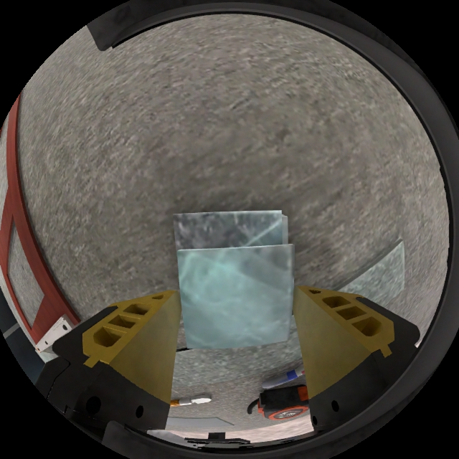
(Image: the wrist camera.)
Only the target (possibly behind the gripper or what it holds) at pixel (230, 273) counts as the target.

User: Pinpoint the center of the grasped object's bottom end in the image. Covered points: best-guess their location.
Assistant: [236, 301]
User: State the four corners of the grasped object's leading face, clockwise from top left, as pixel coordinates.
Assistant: [178, 248], [291, 244], [286, 339], [189, 342]
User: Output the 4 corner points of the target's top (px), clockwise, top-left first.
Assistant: [171, 213], [285, 209], [279, 317], [187, 319]
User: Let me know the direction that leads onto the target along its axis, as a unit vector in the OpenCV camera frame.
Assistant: [0.03, -0.17, 0.98]
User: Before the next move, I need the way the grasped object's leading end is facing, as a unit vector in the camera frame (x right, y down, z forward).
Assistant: [0.02, 0.00, 1.00]
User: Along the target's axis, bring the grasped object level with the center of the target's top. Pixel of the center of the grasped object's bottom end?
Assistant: [236, 294]
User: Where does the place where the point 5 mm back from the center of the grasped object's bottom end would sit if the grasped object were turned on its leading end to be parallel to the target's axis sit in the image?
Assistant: [236, 306]
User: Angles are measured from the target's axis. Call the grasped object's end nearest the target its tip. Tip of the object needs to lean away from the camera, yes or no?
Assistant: No
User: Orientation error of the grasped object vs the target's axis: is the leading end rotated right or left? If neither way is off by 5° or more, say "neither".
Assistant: neither
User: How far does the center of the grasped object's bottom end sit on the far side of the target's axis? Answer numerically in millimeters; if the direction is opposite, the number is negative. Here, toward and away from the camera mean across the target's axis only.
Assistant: +15.0
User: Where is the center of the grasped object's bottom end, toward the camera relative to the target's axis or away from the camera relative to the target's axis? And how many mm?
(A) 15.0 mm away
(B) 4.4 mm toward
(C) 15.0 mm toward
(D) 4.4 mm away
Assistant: A
